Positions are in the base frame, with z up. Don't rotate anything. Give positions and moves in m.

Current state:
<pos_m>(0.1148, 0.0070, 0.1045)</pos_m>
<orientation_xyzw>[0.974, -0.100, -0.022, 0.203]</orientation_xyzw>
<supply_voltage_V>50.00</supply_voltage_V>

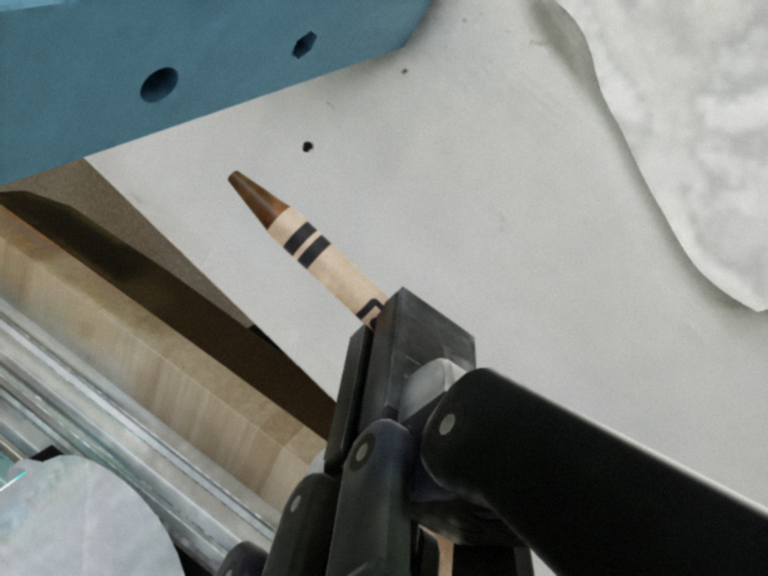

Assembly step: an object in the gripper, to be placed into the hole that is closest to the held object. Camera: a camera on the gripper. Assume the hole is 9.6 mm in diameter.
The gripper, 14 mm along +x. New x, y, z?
(0.1288, 0.0070, 0.1045)
